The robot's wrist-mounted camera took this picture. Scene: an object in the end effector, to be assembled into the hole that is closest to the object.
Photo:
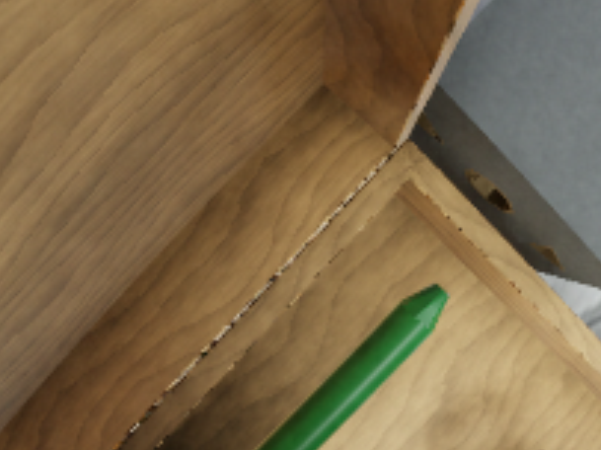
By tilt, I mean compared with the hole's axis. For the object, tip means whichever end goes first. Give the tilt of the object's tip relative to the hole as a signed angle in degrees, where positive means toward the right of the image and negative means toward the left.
+1.7°
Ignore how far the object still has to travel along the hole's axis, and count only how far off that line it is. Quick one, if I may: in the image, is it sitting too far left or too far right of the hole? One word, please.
right
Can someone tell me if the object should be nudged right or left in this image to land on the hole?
It should be nudged left.
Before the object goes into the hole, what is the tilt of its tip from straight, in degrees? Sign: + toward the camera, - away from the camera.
+4.9°
